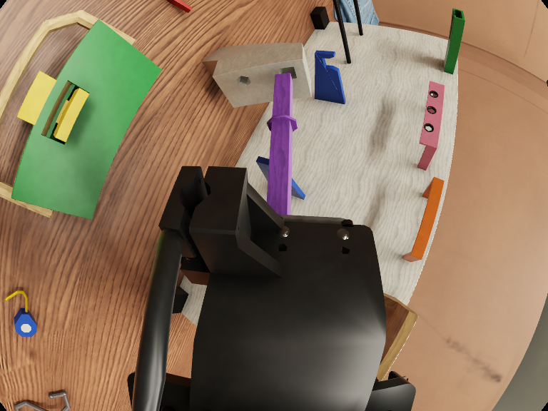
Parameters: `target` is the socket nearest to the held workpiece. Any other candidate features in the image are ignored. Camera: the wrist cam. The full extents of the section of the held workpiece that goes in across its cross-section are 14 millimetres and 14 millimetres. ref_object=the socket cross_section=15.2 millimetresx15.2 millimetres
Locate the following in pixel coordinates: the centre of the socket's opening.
(287, 73)
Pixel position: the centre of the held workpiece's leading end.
(284, 78)
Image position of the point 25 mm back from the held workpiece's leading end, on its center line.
(283, 97)
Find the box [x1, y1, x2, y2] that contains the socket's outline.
[277, 66, 297, 80]
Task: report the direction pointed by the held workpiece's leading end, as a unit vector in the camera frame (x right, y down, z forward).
[0.05, -0.96, 0.29]
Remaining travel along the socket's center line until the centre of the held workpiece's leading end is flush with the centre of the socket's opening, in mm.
8.3 mm
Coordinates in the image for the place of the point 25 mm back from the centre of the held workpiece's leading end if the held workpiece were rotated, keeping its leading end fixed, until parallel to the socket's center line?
(282, 97)
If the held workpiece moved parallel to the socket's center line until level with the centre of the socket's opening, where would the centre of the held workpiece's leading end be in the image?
(284, 73)
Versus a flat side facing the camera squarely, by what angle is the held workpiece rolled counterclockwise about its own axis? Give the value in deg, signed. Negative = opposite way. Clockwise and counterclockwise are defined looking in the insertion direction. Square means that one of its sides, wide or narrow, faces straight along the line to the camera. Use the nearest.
12
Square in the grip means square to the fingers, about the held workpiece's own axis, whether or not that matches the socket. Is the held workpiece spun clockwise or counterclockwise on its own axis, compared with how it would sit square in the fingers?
counterclockwise
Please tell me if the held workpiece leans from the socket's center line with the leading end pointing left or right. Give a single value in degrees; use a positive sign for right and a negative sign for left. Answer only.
-1
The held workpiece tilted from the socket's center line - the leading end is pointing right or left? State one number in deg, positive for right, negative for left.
-1
